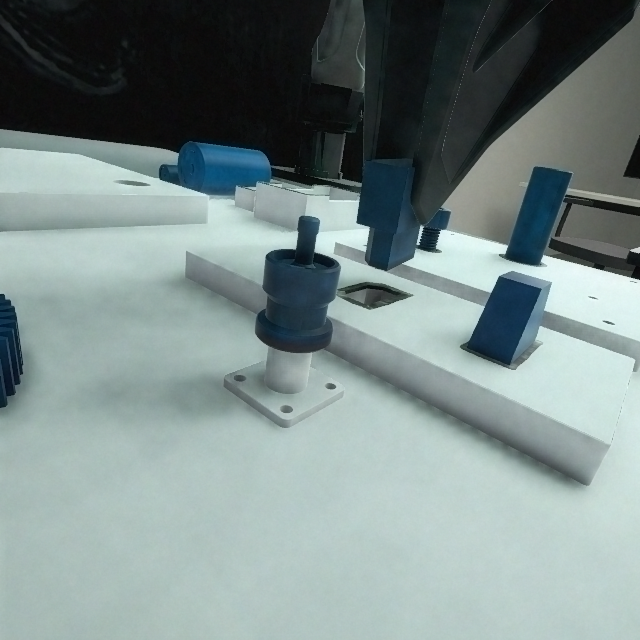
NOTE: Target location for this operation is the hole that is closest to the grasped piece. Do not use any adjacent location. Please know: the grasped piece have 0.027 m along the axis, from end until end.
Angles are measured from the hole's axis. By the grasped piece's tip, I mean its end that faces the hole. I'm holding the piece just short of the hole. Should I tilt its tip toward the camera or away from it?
Toward the camera.
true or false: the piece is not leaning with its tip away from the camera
false
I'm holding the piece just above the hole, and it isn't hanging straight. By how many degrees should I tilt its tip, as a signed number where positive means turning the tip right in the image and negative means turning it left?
-1.9°
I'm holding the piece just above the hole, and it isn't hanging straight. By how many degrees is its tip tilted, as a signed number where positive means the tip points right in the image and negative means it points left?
1.9°
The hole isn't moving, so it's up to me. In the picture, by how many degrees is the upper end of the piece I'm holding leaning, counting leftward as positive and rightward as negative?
1.9°
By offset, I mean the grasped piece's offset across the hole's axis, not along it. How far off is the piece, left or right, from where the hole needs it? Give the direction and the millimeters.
2.6 mm right
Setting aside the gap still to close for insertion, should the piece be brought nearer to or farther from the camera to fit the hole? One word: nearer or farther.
nearer
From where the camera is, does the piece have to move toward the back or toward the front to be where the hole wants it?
front
